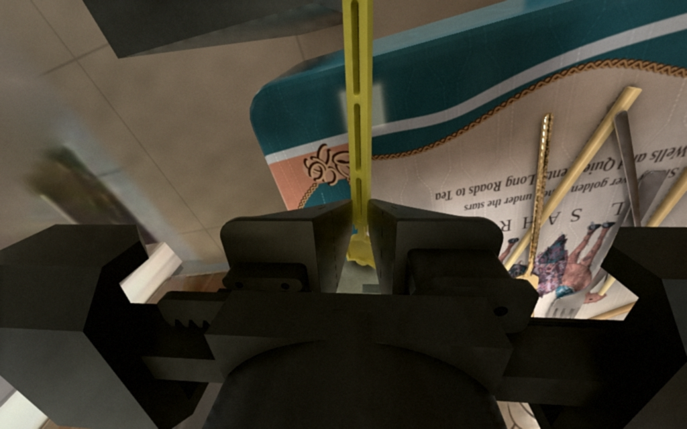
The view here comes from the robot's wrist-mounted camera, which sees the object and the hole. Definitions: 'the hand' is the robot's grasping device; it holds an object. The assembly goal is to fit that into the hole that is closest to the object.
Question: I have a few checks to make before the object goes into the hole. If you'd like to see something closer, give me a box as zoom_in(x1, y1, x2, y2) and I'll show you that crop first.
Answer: zoom_in(280, 120, 480, 320)
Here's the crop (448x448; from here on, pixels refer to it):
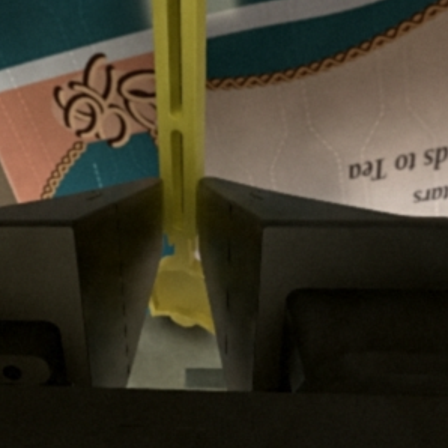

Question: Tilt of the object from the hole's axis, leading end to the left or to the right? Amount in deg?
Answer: left, 4°

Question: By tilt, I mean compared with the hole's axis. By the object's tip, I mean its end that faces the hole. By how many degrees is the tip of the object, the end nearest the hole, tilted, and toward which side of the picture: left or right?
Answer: 4° to the left

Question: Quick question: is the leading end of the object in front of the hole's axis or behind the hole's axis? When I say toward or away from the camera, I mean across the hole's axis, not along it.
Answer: behind

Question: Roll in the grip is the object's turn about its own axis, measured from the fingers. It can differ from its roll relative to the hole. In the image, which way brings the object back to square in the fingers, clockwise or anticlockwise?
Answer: anticlockwise

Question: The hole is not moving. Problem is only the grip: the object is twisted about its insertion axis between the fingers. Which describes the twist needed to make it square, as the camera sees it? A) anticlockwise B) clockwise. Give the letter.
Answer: A

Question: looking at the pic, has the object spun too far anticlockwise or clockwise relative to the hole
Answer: clockwise

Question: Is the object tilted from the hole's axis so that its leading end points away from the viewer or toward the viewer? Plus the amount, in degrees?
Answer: away, 1°

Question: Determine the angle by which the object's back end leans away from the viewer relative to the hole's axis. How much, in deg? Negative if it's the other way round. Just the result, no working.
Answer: -1
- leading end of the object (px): (185, 320)
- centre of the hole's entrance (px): (229, 378)
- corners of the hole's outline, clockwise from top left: (185, 367), (274, 368), (276, 389), (183, 388)
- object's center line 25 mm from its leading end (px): (184, 257)
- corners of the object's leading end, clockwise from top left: (156, 306), (221, 325), (216, 336), (150, 316)
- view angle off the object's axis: 42°

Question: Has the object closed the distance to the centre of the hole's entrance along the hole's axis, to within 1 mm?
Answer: no
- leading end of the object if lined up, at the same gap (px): (228, 359)
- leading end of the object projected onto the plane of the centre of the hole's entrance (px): (187, 339)
